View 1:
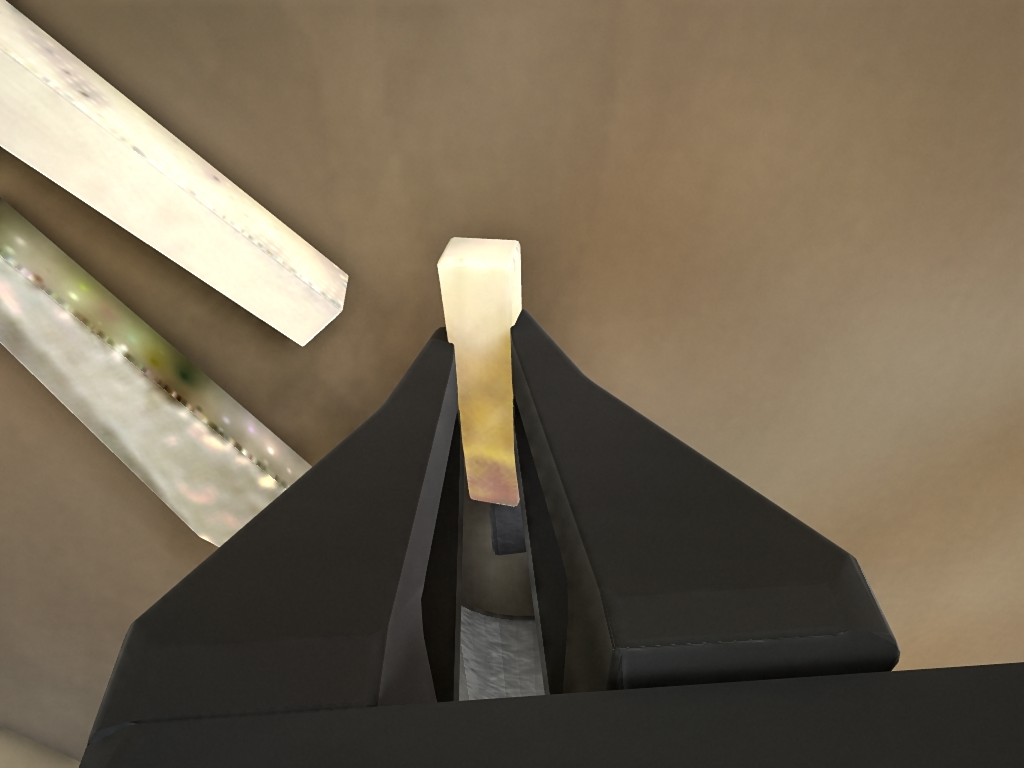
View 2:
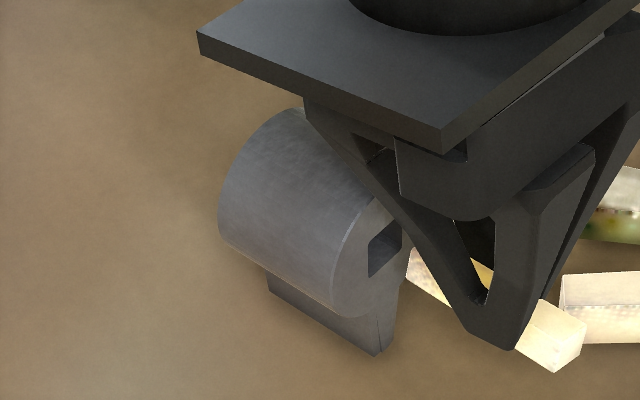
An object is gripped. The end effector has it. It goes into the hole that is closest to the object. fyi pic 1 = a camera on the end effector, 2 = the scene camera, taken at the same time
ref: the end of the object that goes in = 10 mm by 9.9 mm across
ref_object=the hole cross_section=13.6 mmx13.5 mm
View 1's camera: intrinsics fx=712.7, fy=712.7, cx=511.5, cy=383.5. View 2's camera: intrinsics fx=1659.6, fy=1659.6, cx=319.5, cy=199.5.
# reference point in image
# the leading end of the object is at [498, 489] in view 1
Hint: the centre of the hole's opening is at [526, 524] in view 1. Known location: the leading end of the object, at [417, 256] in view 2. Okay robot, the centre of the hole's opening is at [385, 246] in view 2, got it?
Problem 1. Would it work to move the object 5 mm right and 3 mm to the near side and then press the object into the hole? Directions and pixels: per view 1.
Not yet. Roll the object 13° counterclockwise, as seen from its tail end. Then make that move, and push it straight in.
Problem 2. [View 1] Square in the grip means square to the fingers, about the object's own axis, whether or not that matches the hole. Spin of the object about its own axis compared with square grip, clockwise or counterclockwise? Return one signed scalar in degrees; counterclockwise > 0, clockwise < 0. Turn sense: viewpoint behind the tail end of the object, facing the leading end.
-11
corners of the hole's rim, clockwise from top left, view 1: [488, 502], [557, 496], [568, 548], [492, 555]
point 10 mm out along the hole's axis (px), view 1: [524, 484]
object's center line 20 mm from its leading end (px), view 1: [492, 399]
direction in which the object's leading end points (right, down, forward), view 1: [0.04, 0.84, 0.55]
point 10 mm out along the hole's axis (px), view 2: [416, 264]
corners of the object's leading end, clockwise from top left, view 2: [410, 247], [431, 234], [424, 265], [403, 278]
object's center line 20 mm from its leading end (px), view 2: [480, 295]
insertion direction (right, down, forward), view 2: [-0.75, -0.44, 0.48]
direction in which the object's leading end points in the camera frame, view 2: [-0.75, -0.46, 0.47]
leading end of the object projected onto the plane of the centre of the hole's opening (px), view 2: [396, 244]
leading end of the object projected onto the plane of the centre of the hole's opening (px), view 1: [501, 515]
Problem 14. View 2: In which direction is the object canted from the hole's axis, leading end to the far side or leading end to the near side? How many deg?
1° to the near side
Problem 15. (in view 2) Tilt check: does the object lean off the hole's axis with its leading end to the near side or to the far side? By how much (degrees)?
1° to the near side
